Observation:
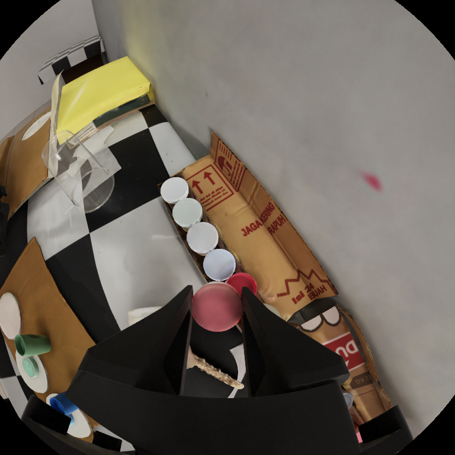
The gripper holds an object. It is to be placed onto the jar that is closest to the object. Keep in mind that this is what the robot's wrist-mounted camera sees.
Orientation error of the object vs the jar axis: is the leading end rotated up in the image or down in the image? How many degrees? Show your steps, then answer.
Leading end at [217, 304]
10 mm back along its center line: [216, 309]
If it were straight, that would be at [217, 305]
The difference has a component of 4.1 px down in the image
At about 1.7 px/mm, that's 4.1 / 1.7 = 2.4 mm
Its rear end leans asin(2.4 / 10) = 14° that way, so its leading end points up in the image
=> 14° up

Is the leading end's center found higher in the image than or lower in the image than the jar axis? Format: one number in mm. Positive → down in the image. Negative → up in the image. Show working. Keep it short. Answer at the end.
Leading end at [217, 304], jar at [241, 288]
Gap along the axis ≈ 25.1 mm
Pushed straight on, it lands at [216, 304]
Its miss has a component of 16.0 px down in the image
Scale that way ≈ 1.3 px/mm
Offset = 16.0 / 1.3 = 12.3 mm
=> 12.3

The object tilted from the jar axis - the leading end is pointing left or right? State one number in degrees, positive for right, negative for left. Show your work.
Leading end at [217, 304]
10 mm back along its center line: [216, 309]
If it were straight, that would be at [217, 305]
The difference has a component of 0.8 px left
At about 1.75 px/mm, that's 0.8 / 1.75 = 0.5 mm
Its rear end leans asin(0.5 / 10) = 3° that way, so its leading end points right
=> 3

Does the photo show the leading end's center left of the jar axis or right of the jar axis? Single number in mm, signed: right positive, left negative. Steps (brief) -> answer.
Leading end at [217, 304], jar at [241, 288]
Gap along the axis ≈ 25.1 mm
Pushed straight on, it lands at [216, 304]
Its miss has a component of 24.9 px left
Scale that way ≈ 1.32 px/mm
Offset = 24.9 / 1.32 = 18.9 mm
=> -18.9

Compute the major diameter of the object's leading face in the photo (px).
49

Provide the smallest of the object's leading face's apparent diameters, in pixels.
45

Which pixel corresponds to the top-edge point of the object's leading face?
[217, 281]

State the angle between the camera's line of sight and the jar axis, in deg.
9

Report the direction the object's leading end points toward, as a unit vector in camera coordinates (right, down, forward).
[-0.03, 0.14, 0.99]

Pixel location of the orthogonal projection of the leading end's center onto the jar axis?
[246, 285]
